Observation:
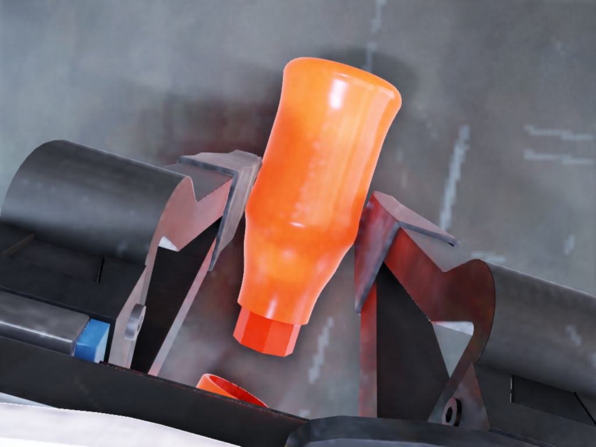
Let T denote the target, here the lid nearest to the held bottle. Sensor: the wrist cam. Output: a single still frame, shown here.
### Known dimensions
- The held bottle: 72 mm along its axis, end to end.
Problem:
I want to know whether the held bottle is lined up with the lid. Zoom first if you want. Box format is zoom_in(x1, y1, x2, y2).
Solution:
zoom_in(140, 107, 480, 447)
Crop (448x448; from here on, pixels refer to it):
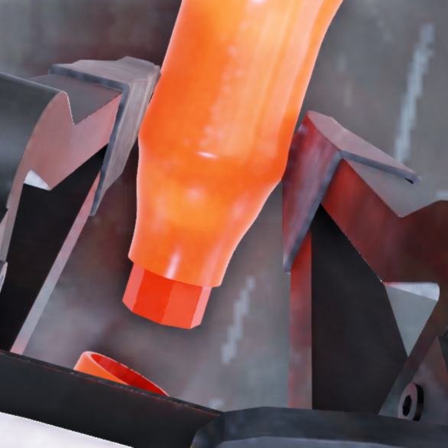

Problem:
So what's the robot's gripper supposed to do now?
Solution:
Tilt the held bottle's tail end 12 degrees right and 12 degrees farther from the camera, pivoting on its leading end. Move the held bottle 1 mm right and 1 mm closer to the camera. Then slide it straight in.

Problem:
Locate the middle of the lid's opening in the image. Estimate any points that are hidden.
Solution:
(130, 376)

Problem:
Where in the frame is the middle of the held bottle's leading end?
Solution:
(161, 312)

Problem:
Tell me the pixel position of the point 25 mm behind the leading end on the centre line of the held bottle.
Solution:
(199, 191)

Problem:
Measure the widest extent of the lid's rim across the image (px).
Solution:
90

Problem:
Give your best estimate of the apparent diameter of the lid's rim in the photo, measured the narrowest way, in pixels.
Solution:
14

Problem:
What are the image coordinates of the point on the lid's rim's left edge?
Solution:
(90, 354)

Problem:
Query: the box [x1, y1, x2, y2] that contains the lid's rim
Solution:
[91, 353, 169, 400]

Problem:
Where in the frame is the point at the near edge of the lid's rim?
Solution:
(126, 383)

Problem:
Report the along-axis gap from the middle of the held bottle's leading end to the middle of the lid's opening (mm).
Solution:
13

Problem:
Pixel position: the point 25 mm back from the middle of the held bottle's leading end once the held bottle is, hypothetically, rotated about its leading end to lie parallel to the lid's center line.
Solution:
(223, 201)

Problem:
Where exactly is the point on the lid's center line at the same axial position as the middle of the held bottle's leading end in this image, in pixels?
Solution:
(164, 315)

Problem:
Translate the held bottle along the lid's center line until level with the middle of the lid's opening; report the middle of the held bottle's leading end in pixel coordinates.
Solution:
(126, 373)
